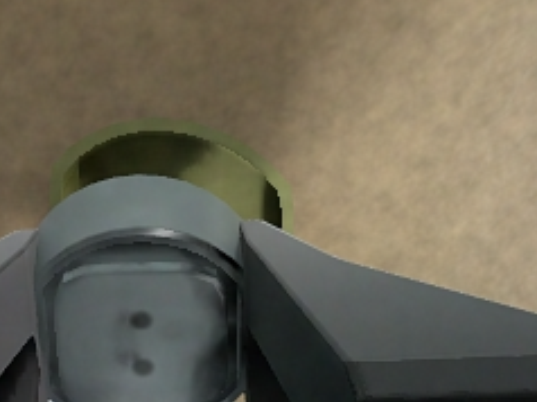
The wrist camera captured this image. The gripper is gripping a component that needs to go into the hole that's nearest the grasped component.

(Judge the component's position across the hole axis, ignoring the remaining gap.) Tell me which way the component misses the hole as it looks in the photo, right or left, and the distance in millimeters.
Left, 1.7 millimeters

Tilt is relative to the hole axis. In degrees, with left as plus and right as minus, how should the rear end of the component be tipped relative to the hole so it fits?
+12°

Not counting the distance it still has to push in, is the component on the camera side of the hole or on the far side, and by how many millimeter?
On the camera side, 4.7 mm.
